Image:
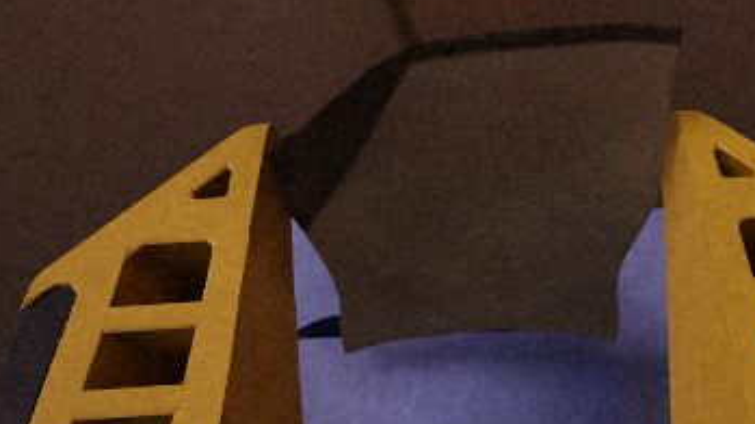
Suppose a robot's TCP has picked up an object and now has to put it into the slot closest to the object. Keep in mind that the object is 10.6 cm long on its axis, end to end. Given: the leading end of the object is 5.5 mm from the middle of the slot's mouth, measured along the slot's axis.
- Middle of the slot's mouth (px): [433, 319]
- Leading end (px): [480, 338]
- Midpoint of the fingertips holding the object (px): [474, 134]
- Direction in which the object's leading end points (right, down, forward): [-0.03, 0.57, 0.82]
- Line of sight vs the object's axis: 20 degrees
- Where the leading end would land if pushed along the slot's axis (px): [479, 347]
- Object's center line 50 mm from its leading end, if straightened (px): [487, 234]
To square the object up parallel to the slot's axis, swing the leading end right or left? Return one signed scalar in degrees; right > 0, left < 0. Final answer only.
-1
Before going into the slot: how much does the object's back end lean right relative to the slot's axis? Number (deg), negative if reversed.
-1
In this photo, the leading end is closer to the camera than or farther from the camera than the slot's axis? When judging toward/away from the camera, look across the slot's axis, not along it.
Closer
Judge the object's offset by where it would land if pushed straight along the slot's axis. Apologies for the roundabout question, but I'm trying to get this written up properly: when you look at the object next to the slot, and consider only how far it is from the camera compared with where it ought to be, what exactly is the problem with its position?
It's too close to the camera
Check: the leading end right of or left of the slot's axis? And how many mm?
Right, 10.2 mm
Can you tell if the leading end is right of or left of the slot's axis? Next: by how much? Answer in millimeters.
Right, 10.2 mm
